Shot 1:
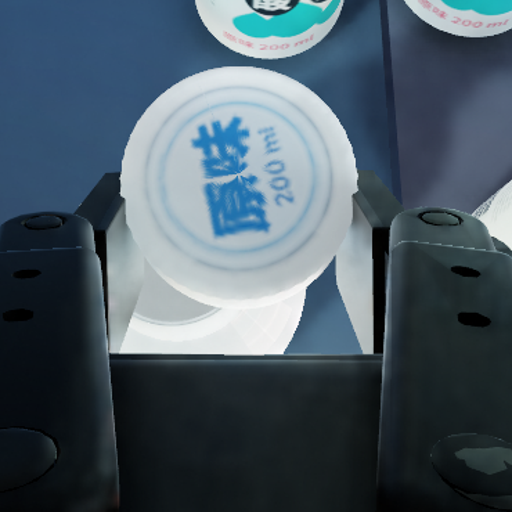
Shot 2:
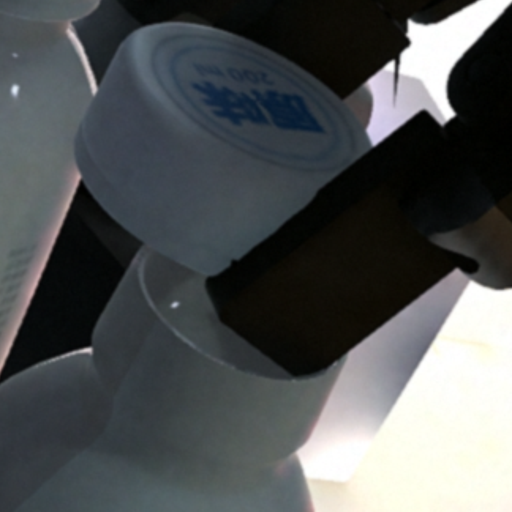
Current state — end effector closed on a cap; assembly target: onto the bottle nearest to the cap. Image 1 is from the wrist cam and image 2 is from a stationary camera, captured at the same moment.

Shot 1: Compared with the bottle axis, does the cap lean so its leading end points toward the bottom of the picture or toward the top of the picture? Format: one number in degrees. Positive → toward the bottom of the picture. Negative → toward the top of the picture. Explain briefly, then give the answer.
Leading end at (238, 195)
10 mm back along its center line: (238, 183)
If it were straight, that would be at (239, 181)
The difference has a component of 1.7 px toward the bottom of the picture
At about 5.71 px/mm, that's 1.7 / 5.71 = 0.3 mm
Its tail end leans asin(0.3 / 10) = 2° that way, so its leading end points toward the top of the picture
Answer: -2
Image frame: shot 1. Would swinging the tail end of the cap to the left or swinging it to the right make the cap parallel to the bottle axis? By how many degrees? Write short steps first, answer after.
Leading end at (238, 195)
10 mm back along its center line: (238, 183)
If it were straight, that would be at (239, 181)
The difference has a component of 0.8 px to the left
At about 5.82 px/mm, that's 0.8 / 5.82 = 0.1 mm
Its tail end leans asin(0.1 / 10) = 1° that way, so its leading end points to the right
Answer: right, 1 degree
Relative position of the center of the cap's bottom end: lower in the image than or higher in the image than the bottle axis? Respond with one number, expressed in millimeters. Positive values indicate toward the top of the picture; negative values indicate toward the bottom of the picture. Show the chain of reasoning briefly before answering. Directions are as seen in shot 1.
Leading end at (238, 195), bottle at (173, 238)
Gap along the axis ≈ 8.5 mm
Pushed straight on, it lands at (238, 205)
Its miss has a component of 33.0 px toward the top of the picture
Scale that way ≈ 5.2 px/mm
Offset = 33.0 / 5.2 = 6.3 mm
Answer: +6.3
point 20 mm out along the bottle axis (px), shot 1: (165, 217)
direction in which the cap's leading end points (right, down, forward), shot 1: [0.02, 0.38, 0.93]
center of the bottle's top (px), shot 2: (244, 303)
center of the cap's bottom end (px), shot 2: (204, 196)
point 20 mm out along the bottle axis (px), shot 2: (303, 191)
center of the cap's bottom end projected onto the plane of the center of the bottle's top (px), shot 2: (181, 242)
